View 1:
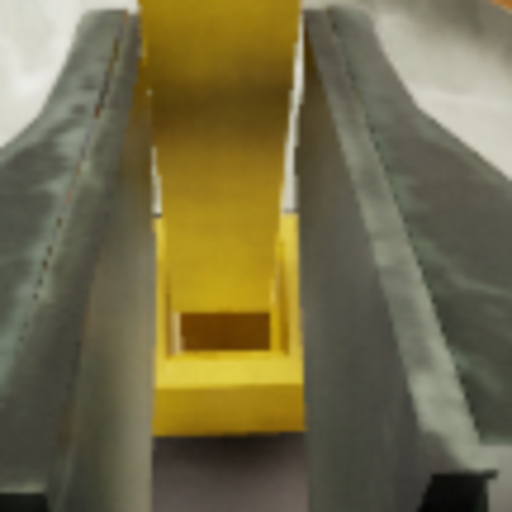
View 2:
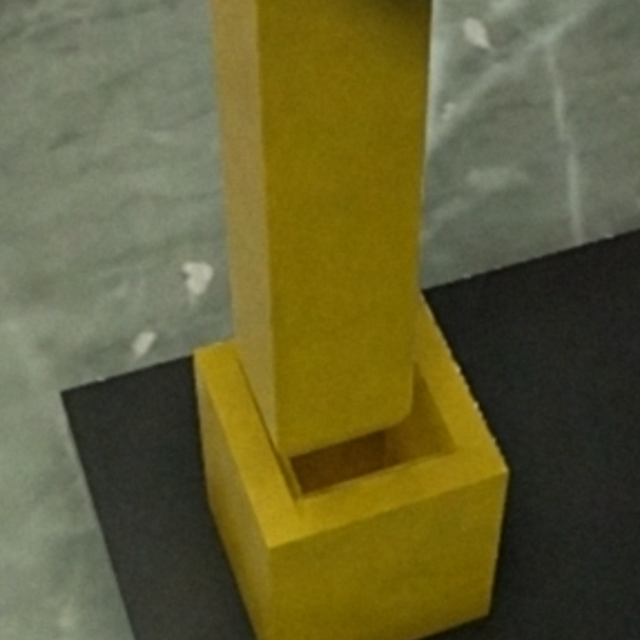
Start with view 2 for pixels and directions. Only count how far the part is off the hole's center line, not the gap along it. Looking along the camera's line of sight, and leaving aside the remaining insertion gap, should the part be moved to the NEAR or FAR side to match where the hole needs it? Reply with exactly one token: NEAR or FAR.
FAR
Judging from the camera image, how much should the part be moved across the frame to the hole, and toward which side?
2.6 mm toward the right
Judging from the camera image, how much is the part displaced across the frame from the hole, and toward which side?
2.6 mm toward the left
